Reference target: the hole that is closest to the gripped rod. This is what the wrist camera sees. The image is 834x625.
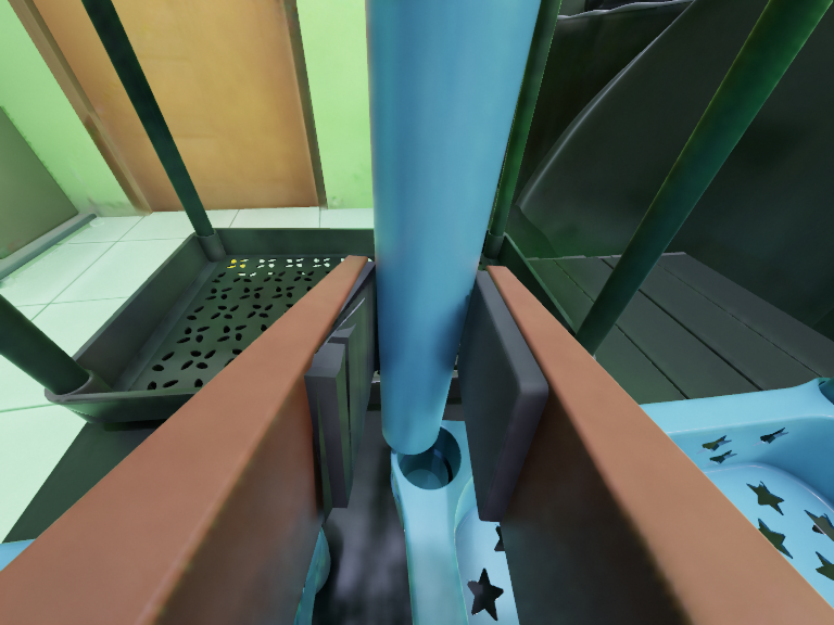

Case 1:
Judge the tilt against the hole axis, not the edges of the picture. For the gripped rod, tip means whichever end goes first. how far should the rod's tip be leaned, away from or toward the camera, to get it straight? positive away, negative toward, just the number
+5°
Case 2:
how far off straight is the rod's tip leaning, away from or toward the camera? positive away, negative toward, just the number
-5°
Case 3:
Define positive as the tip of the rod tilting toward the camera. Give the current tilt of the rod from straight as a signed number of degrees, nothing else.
5
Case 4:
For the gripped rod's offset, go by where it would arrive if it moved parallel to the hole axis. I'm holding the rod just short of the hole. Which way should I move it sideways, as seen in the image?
Right.
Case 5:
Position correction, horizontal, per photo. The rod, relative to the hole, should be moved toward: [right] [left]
Right
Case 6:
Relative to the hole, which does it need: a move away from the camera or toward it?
toward
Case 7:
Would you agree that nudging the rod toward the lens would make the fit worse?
No
